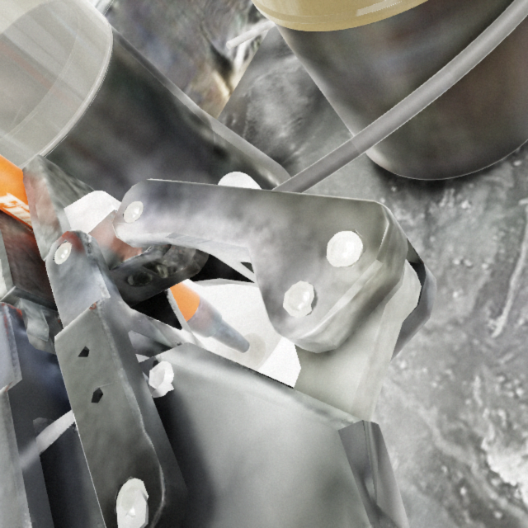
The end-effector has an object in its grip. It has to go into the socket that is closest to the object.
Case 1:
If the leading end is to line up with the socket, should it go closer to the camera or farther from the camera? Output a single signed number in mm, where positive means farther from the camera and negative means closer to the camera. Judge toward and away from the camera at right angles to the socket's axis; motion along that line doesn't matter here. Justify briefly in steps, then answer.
Leading end at (248, 349), socket at (249, 350)
Gap along the axis ≈ 1.2 mm
Pushed straight in, it lands at (249, 350)
Its miss has a component of 0.5 px farther from the camera
Scale that way ≈ 2.08 px/mm
Offset = 0.5 / 2.08 = 0.2 mm
=> -0.2
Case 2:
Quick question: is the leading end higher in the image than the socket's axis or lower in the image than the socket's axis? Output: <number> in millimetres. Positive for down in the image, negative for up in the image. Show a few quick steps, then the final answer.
Leading end at (248, 349), socket at (249, 350)
Gap along the axis ≈ 1.2 mm
Pushed straight in, it lands at (249, 350)
Its miss has a component of 0.4 px up in the image
Scale that way ≈ 2.57 px/mm
Offset = 0.4 / 2.57 = 0.2 mm
=> -0.2
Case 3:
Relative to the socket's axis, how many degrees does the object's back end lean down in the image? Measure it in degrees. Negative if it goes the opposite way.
-4
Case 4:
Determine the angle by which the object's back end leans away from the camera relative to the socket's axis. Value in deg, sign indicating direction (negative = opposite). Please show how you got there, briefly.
If it were straight, the object would be seen about 35° from end-on
It's seen about 47° from end-on
Its back end leans 47 - 35 = 12° farther from the camera, so its leading end points closer to the camera
=> 12
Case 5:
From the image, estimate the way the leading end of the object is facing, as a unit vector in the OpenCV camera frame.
[0.59, 0.51, 0.63]
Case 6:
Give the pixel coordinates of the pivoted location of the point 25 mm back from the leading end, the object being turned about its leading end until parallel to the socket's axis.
(212, 330)
